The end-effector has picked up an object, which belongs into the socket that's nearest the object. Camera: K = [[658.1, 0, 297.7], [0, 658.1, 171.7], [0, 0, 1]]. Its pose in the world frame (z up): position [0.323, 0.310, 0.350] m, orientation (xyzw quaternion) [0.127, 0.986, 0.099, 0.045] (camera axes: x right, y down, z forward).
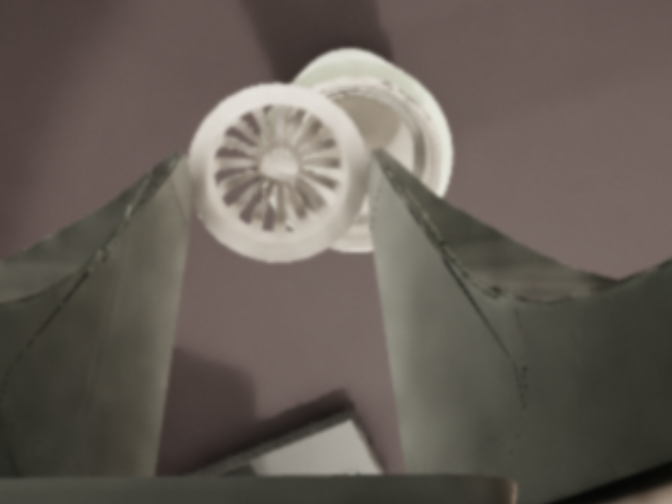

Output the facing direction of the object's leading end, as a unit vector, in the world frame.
[0.06, -0.01, -1.00]
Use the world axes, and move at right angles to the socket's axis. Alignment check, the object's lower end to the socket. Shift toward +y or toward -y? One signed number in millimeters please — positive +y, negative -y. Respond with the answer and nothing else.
10.6
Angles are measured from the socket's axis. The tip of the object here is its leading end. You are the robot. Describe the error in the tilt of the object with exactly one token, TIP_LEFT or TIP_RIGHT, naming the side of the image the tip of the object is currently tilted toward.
TIP_LEFT
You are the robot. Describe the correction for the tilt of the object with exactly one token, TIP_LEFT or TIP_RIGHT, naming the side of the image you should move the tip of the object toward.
TIP_RIGHT
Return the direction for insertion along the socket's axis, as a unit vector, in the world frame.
[0.00, 0.00, -1.00]
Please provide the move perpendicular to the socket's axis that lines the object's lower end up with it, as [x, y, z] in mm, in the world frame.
[-17.7, 10.6, 0.0]
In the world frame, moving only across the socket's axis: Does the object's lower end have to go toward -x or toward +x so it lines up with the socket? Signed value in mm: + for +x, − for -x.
-17.7
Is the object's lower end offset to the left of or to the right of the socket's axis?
Left
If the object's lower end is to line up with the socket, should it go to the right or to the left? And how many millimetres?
Right, 19.8 mm
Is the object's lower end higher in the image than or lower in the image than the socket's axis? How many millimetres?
Higher, 5.7 mm
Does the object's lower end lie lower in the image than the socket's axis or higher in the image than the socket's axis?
Higher
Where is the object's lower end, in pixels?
(280,162)
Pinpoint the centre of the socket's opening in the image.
(355,169)
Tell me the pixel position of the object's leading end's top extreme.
(279,102)
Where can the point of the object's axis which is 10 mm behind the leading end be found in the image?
(278,169)
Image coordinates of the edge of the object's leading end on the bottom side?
(280,219)
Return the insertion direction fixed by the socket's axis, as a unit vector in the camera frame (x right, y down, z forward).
[0.06, -0.21, 0.98]
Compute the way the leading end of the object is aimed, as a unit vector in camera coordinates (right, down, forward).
[0.01, -0.20, 0.98]
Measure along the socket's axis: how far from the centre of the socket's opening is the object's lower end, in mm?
Can't tell exactly from nearly end-on: roughly 11 to 31 mm. A side view would help.
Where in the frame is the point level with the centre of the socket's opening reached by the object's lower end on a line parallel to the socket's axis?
(286,148)
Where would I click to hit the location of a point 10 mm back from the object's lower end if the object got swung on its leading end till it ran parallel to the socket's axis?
(276,169)
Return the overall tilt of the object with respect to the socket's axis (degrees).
3°
